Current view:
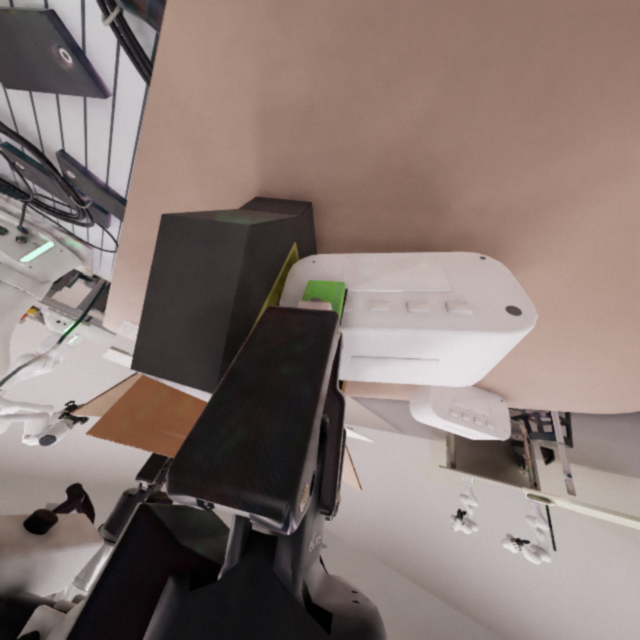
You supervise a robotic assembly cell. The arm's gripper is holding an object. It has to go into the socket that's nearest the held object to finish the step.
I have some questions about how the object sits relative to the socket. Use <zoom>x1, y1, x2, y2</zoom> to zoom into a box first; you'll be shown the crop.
<zoom>230, 150, 580, 500</zoom>
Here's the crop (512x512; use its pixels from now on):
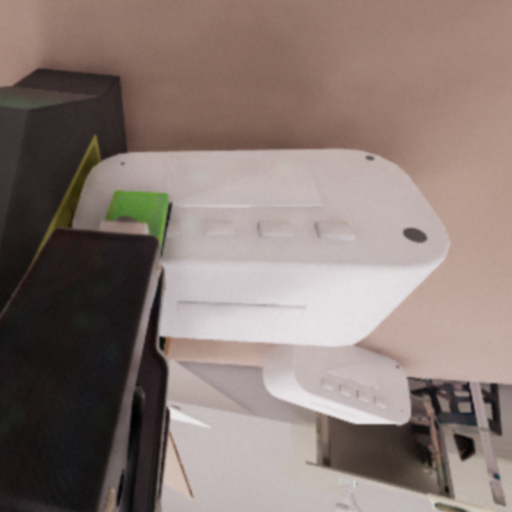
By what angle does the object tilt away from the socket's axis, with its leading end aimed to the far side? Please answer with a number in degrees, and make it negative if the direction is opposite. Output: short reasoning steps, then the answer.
If it were straight, the object would be seen about 71° from end-on
It's seen about 75° from end-on
Its back end leans 75 - 71 = 4° to the far side, so its leading end points to the near side
Final answer: -4
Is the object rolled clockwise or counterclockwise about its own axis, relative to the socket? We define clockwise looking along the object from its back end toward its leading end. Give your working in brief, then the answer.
Across its leading end, its midline runs from (82, 277) to (98, 213)
Matched to the socket, that would run from (83, 280) to (97, 208)
So it's rolled about 9° clockwise
Final answer: Clockwise
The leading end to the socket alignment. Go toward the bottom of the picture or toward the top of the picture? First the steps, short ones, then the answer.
Leading end at (90, 242), socket at (80, 244)
Gap along the axis ≈ 4.9 mm
Pushed straight in, it lands at (81, 240)
Its miss has a component of 4.4 px toward the top of the picture
Scale that way ≈ 1.97 px/mm
Offset = 4.4 / 1.97 = 2.2 mm
Final answer: Down
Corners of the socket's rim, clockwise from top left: (94, 142), (111, 223), (68, 336), (26, 282)
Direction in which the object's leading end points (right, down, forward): [-0.99, -0.02, 0.13]
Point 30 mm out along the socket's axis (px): (137, 256)
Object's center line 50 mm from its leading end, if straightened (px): (189, 262)
